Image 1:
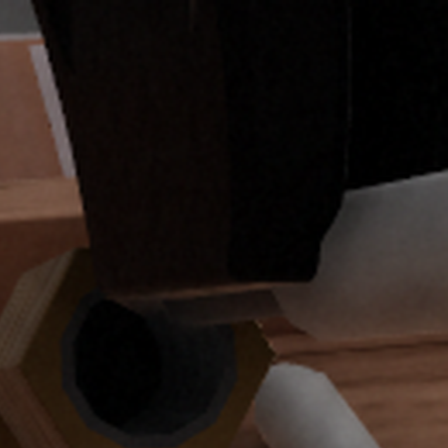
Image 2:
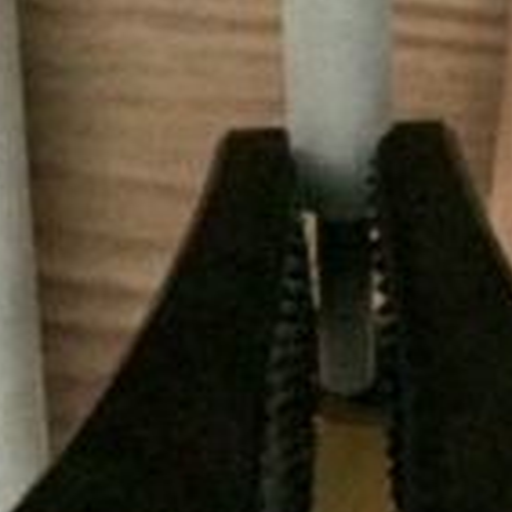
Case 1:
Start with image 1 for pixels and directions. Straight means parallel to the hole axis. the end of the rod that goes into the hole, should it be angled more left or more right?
right
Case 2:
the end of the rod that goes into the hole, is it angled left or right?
left
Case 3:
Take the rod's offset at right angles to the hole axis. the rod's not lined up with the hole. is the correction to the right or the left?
to the left
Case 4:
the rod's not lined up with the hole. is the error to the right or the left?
to the right
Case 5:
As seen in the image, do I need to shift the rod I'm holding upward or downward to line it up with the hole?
downward
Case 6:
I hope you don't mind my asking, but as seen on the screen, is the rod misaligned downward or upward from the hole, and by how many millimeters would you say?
Upward, 4 mm
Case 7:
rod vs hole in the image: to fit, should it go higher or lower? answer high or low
low
